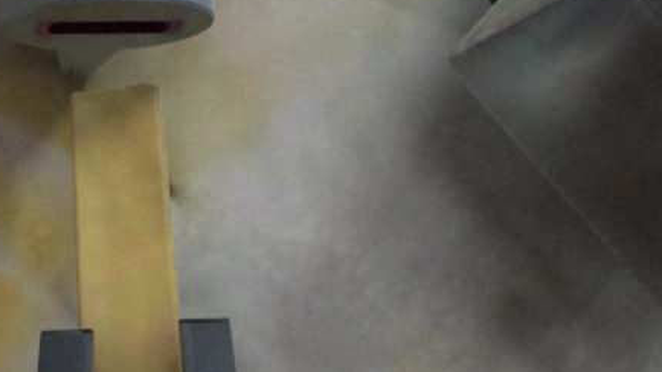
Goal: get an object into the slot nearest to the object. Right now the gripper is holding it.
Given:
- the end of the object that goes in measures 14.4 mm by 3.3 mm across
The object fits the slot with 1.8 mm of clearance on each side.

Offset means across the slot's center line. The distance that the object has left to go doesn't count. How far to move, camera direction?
3 mm toward the camera.

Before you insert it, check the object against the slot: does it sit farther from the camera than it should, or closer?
Farther

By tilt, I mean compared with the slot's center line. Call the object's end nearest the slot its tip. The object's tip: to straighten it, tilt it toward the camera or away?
Toward, by 14°.

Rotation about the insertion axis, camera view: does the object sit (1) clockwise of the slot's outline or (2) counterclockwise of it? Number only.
2
